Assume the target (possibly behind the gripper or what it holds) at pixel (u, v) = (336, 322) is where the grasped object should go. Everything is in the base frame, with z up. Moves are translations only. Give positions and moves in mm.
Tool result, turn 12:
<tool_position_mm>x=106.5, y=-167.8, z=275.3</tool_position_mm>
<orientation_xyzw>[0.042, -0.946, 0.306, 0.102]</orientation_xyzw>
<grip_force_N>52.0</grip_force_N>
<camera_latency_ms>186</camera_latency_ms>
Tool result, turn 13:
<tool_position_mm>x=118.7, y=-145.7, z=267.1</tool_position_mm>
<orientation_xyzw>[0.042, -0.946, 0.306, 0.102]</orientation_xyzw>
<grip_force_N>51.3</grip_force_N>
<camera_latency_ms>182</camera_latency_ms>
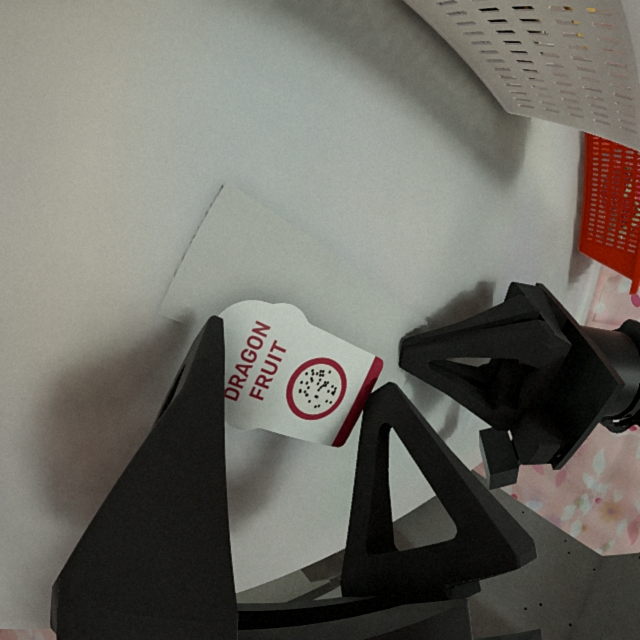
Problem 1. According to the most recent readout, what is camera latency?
182 ms
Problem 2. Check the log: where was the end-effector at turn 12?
x=106.5, y=-167.8, z=275.3
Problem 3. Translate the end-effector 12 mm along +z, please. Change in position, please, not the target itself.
x=0.0, y=0.0, z=12.0
